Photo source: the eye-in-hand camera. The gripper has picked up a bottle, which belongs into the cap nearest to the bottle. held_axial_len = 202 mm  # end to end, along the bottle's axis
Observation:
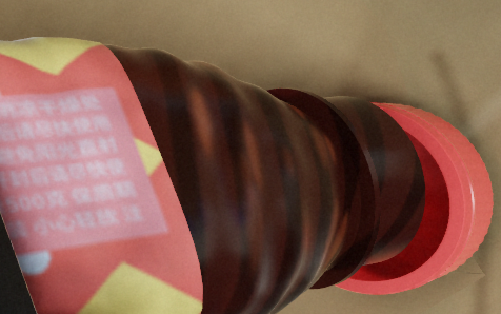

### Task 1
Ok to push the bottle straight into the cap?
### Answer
Not yet. Swing the bottle's tail end 18° nearer to the camera, pivoting on its leading end. Move the bottle 4 mm toward the bottom of the picture and 3 mm further from the camera. Then push it straight in.
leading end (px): (348, 179)
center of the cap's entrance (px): (357, 197)
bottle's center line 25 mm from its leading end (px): (249, 193)
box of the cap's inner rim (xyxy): [278, 116, 449, 280]
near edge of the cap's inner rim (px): (447, 185)
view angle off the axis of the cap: 25°
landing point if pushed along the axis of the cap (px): (364, 177)
